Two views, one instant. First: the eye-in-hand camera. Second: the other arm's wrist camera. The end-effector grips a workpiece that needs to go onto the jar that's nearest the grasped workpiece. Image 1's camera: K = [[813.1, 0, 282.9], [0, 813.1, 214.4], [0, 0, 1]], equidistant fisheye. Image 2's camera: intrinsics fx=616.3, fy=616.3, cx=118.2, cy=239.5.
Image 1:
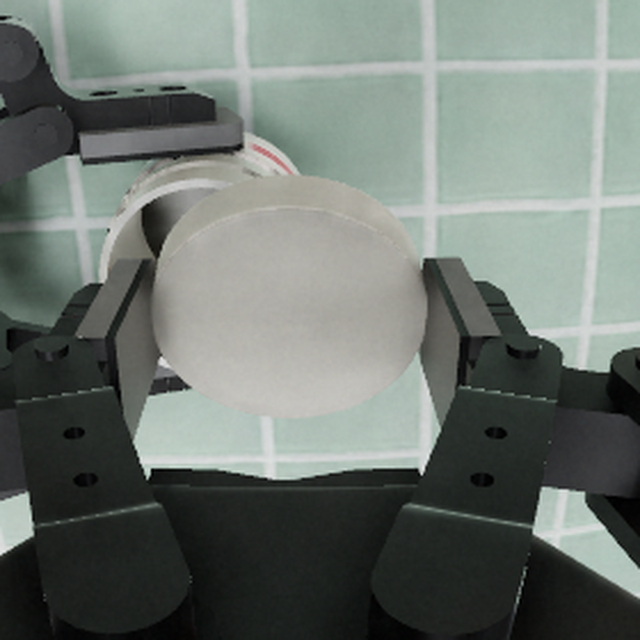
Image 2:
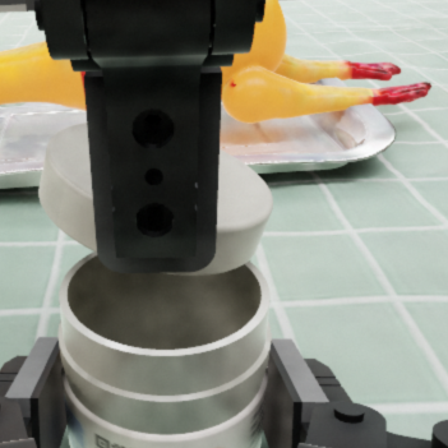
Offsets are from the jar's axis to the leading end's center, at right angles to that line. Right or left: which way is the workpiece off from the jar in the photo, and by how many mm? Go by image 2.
Left, 2.8 mm

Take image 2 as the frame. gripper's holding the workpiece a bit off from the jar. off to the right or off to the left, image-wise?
to the left

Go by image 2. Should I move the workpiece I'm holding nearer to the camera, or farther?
I should move it nearer.

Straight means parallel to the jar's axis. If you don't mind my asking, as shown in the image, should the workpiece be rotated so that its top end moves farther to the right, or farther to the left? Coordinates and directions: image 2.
Its top end should move 15° farther to the left.

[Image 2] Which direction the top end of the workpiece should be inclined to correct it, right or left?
It should be inclined to the left.

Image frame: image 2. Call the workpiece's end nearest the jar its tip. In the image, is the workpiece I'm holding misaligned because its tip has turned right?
No
